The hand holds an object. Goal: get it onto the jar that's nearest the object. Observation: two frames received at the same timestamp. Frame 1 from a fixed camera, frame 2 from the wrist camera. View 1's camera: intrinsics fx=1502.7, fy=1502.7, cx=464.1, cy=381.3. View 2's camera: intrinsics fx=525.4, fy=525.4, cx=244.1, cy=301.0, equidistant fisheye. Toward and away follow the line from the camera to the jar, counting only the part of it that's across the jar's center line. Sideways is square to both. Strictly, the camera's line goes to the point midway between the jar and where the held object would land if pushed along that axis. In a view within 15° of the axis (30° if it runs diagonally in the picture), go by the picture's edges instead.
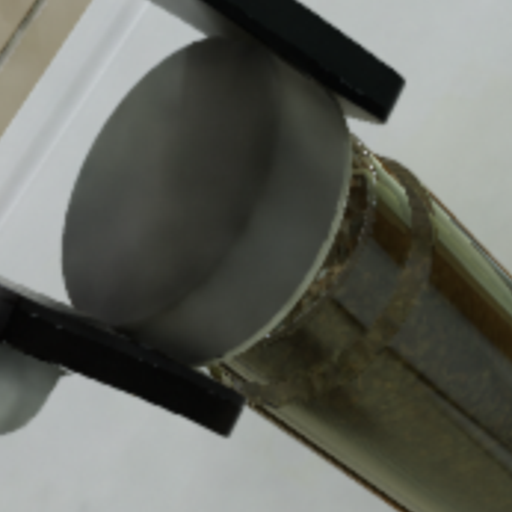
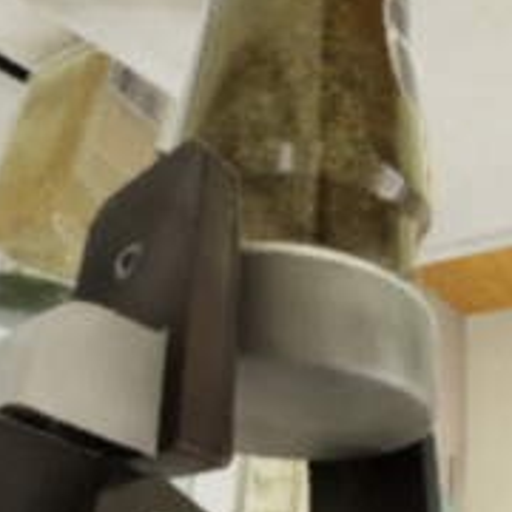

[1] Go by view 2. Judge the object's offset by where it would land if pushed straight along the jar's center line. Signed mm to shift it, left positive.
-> -1 mm
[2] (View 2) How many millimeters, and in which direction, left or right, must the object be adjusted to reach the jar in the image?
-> 1 mm, right
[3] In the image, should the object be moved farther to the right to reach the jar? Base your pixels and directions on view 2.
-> Yes
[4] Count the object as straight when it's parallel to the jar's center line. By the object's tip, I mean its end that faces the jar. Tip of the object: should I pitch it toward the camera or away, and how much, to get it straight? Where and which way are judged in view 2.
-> Toward, 10°
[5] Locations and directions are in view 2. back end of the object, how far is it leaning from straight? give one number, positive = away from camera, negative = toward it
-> -10°
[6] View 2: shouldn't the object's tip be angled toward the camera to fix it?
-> yes
